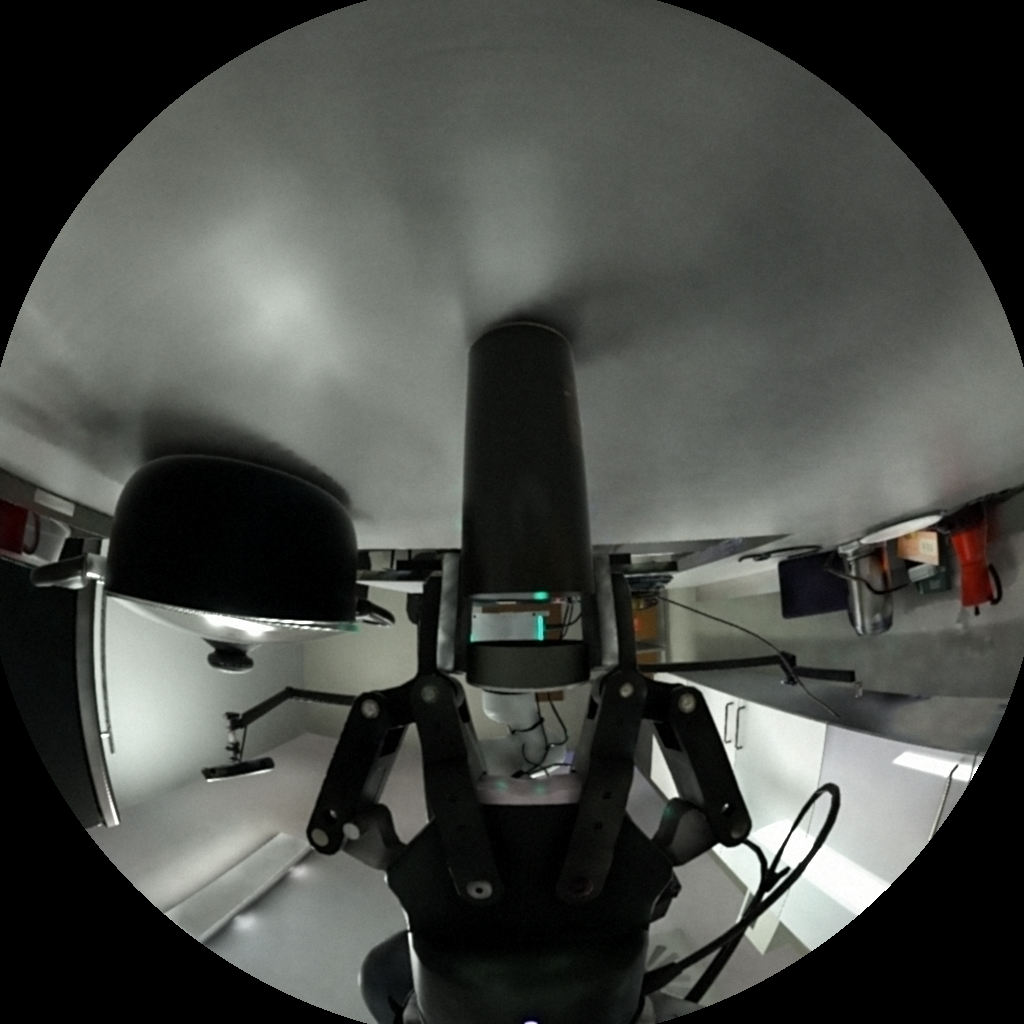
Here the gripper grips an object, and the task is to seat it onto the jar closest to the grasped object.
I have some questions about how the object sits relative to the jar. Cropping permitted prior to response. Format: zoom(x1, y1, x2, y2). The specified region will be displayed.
zoom(440, 560, 660, 780)
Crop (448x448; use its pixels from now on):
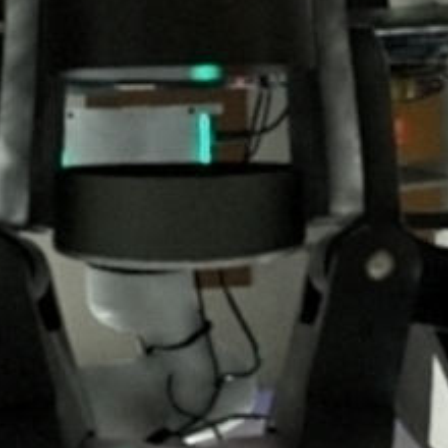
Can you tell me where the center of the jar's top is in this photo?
[179, 74]
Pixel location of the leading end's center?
[178, 168]
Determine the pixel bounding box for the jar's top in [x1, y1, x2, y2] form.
[42, 66, 314, 80]
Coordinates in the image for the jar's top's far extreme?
[179, 79]
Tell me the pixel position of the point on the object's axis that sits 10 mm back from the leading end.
[178, 229]
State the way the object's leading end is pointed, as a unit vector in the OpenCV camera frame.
[-0.01, -0.96, 0.29]
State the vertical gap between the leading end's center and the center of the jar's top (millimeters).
14.8
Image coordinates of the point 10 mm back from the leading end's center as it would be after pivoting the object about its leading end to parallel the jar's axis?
[179, 229]
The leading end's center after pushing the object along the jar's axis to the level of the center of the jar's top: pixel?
[176, 77]
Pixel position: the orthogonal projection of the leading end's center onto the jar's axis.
[181, 173]
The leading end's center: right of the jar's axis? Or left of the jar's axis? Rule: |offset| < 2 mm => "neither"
neither
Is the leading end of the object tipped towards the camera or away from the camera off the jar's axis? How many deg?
1° away
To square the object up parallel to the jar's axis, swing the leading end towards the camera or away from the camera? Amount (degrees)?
1° towards
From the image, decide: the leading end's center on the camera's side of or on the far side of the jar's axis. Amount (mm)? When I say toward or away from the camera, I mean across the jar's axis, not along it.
Unclear from this view: probably between 8.0 mm to the camera's side and 21.0 mm to the far side. A closer look or another angle would help.
